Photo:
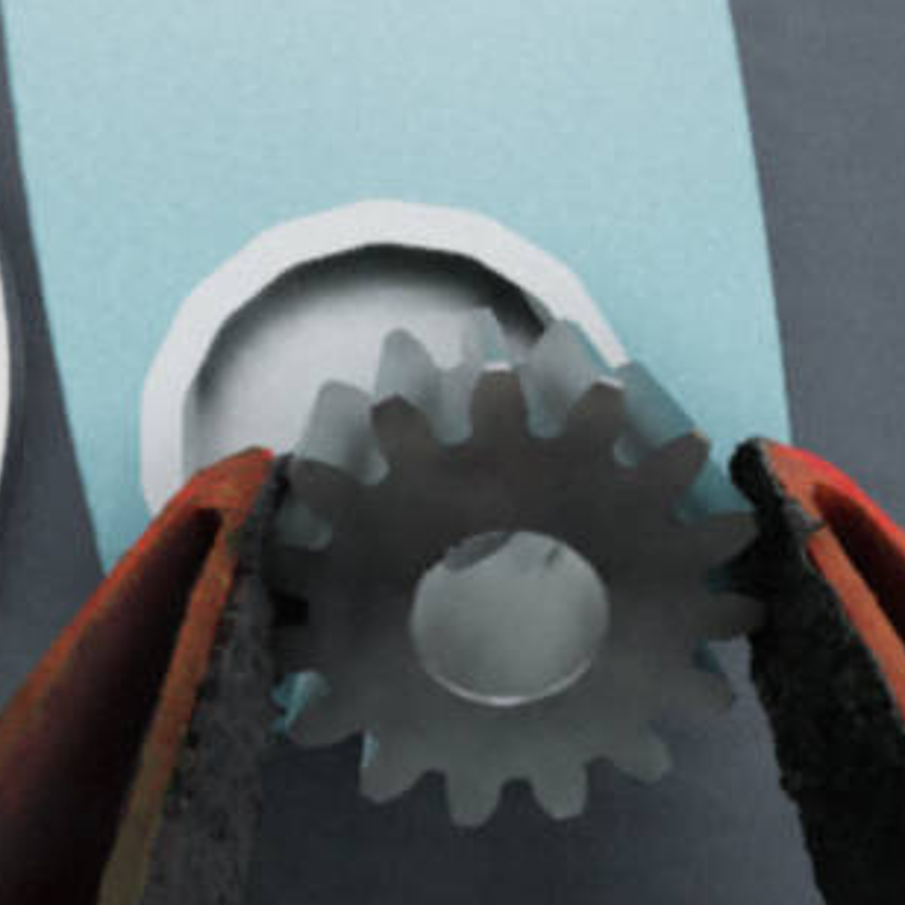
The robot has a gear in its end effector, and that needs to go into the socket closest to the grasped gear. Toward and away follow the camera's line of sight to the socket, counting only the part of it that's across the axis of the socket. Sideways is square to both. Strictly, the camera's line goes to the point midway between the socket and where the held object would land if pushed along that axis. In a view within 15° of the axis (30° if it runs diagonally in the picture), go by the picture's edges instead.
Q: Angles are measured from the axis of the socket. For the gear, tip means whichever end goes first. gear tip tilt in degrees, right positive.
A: 6
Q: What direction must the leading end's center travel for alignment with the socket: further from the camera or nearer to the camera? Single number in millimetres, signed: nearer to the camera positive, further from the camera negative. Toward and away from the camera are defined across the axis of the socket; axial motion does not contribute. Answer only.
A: 7.2
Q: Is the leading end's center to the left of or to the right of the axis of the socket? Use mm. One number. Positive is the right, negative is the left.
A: 7.2
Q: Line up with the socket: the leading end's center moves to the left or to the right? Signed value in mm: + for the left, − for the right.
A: 7.2
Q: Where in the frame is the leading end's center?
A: (491, 511)
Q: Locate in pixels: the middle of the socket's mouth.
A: (392, 452)
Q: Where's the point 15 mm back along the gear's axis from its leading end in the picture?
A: (500, 570)
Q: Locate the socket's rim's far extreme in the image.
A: (464, 629)
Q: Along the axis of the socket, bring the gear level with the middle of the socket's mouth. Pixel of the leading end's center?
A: (478, 487)
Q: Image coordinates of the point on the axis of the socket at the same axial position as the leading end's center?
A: (398, 475)
